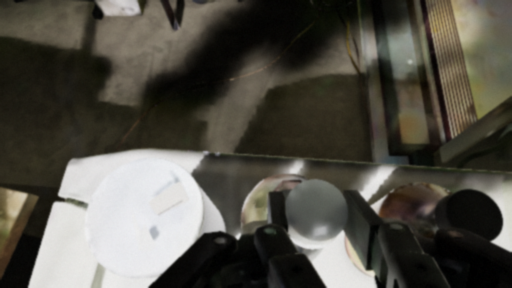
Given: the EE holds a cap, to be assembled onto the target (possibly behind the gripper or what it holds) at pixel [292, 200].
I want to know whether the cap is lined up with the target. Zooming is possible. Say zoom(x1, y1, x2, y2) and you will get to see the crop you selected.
zoom(220, 138, 370, 288)
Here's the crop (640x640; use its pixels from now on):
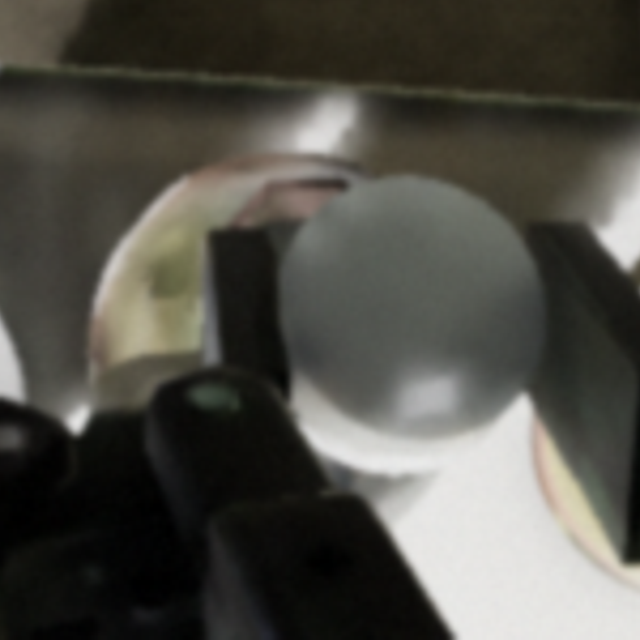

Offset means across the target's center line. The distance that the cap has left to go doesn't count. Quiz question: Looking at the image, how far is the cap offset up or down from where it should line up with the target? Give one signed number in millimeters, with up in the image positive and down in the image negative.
-11 mm

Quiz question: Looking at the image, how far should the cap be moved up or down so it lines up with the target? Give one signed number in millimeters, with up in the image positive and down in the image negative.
+11 mm

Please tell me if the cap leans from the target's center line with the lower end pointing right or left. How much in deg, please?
left, 2.8 deg

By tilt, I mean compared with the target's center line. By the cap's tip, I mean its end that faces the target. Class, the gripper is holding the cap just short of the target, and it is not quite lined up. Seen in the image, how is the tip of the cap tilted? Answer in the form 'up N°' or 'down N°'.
down 4.2°

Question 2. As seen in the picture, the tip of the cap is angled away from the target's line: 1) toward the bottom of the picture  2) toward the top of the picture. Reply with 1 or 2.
1

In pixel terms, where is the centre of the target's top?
(311, 267)

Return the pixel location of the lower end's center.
(387, 343)

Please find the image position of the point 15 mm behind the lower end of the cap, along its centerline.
(409, 313)

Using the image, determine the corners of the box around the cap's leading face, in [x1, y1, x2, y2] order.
[262, 223, 512, 473]

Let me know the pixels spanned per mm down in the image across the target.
7.6

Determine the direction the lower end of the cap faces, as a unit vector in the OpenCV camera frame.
[-0.02, 0.43, 0.90]

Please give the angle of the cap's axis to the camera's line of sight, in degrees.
16.4 deg

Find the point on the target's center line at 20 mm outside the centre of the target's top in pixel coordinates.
(323, 232)

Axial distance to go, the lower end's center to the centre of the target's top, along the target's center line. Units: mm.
Unclear from nearly end-on: roughly 0 to 11 mm. A look from the side would help.

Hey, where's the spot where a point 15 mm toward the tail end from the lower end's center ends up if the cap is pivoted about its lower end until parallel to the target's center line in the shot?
(403, 323)

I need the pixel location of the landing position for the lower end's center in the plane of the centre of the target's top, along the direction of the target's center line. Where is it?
(380, 352)
